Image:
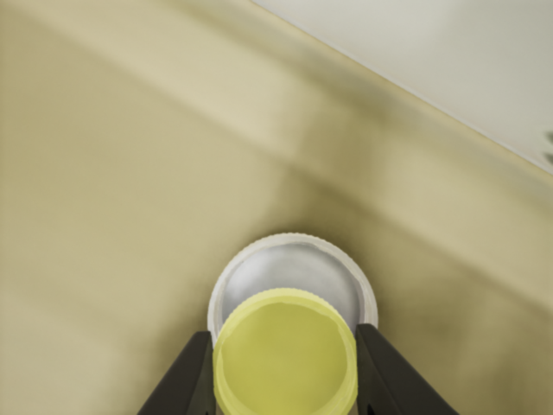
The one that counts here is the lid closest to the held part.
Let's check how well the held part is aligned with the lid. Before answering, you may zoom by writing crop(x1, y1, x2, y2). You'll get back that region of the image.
crop(150, 105, 460, 415)
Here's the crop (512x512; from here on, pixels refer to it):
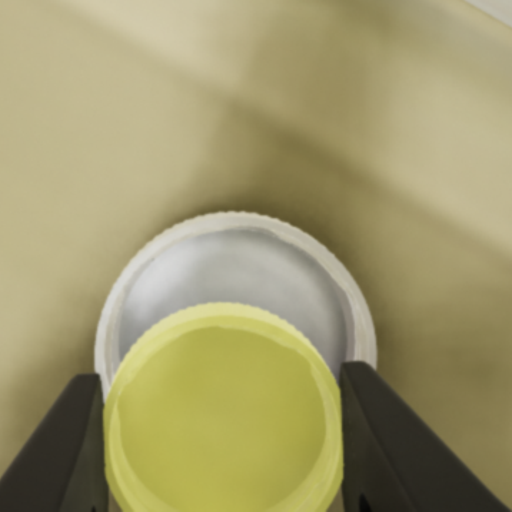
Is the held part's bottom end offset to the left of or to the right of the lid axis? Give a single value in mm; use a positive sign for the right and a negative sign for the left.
-2
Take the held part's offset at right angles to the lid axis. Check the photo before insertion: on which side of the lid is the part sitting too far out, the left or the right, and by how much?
The left, 2 mm
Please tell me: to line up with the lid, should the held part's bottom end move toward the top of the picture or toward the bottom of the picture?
Up
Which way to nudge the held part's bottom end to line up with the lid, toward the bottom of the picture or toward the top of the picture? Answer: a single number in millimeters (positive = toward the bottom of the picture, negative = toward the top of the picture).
-5
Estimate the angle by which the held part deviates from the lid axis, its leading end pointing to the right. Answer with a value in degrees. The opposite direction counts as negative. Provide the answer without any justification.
0.3
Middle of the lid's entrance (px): (236, 357)
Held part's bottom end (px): (222, 412)
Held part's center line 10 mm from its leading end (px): (224, 437)
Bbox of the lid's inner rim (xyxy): [102, 224, 369, 488]
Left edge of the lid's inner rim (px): (101, 358)
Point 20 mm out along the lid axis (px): (244, 398)
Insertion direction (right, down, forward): [-0.02, -0.04, 1.00]
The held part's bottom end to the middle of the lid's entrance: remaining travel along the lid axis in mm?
Can't tell exactly from nearly end-on: about 6 to 20 mm. A look from the side would help.
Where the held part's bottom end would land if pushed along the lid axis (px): (220, 392)
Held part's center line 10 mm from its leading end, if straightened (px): (225, 438)
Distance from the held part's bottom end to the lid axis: 5 mm
